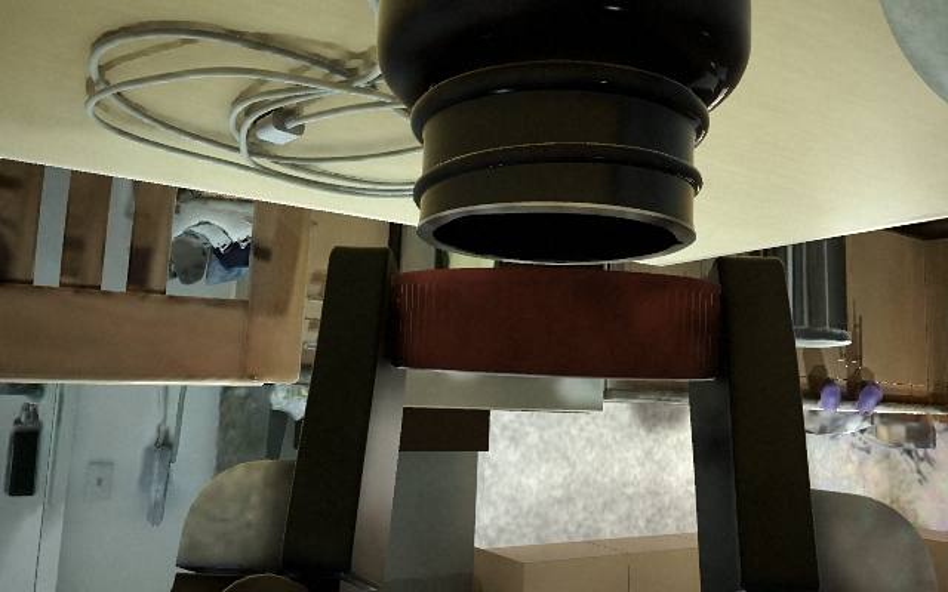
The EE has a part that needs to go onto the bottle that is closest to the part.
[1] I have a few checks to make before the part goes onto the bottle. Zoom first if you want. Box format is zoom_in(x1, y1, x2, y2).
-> zoom_in(290, 0, 860, 570)
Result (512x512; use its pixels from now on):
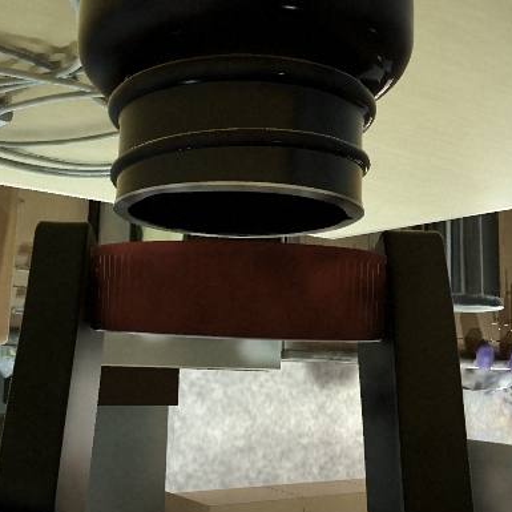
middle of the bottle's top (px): x=236, y=217
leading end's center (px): x=236, y=255
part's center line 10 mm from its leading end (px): x=234, y=327
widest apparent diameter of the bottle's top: 252 px
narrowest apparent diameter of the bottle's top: 51 px
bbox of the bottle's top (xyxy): [113, 187, 365, 238]
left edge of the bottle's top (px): x=113, y=214
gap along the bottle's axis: 0.56 cm
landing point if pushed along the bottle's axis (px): x=238, y=216
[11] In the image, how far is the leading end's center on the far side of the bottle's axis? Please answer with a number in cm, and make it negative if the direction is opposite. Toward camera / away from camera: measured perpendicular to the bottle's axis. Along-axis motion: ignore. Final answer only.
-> -0.05
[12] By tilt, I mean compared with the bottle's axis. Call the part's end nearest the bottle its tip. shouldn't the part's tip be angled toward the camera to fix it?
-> no
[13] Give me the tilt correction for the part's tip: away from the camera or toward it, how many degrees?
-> Away from the camera, 4°
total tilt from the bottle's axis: 4°
